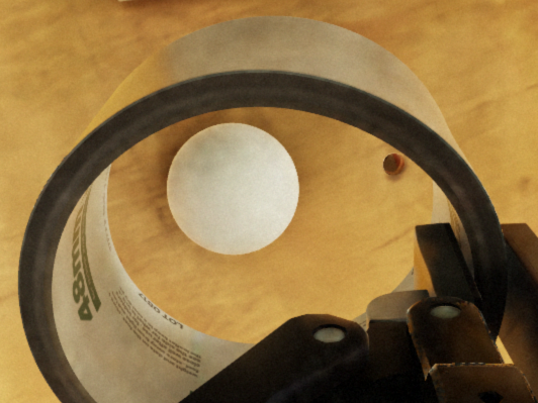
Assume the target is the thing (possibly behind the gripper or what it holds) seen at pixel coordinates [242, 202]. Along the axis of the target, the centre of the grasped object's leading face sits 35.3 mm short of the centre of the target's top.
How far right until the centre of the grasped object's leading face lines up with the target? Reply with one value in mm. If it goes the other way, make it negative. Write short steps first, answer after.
Leading end at (267, 205), target at (242, 202)
Gap along the axis ≈ 35.3 mm
Pushed straight on, it lands at (245, 178)
Its miss has a component of 3.4 px right
Scale that way ≈ 3.54 px/mm
Offset = 3.4 / 3.54 = 1.0 mm
Answer: -1.0

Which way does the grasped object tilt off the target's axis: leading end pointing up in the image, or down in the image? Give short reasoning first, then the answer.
Leading end at (267, 205)
30 mm back along its center line: (261, 261)
If it were straight, that would be at (292, 235)
The difference has a component of 25.6 px down in the image
At about 4.67 px/mm, that's 25.6 / 4.67 = 5.5 mm
Its tail end leans asin(5.5 / 30) = 11° that way, so its leading end points up in the image
Answer: Up

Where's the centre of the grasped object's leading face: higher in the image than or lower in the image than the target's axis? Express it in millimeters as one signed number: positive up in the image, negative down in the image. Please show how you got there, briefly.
Leading end at (267, 205), target at (242, 202)
Gap along the axis ≈ 35.3 mm
Pushed straight on, it lands at (245, 178)
Its miss has a component of 23.5 px up in the image
Scale that way ≈ 3.5 px/mm
Offset = 23.5 / 3.5 = 6.7 mm
Answer: 6.7

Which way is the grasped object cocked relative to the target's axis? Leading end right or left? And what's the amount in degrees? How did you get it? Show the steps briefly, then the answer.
Leading end at (267, 205)
30 mm back along its center line: (261, 261)
If it were straight, that would be at (292, 235)
The difference has a component of 30.4 px left
At about 4.78 px/mm, that's 30.4 / 4.78 = 6.4 mm
Its tail end leans asin(6.4 / 30) = 12° that way, so its leading end points right
Answer: 12 deg right

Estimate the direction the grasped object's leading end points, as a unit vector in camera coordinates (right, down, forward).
[-0.01, -0.44, 0.90]

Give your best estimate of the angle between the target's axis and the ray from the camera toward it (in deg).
15

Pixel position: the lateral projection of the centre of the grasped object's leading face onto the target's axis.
(264, 232)

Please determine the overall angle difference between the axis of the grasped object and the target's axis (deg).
16
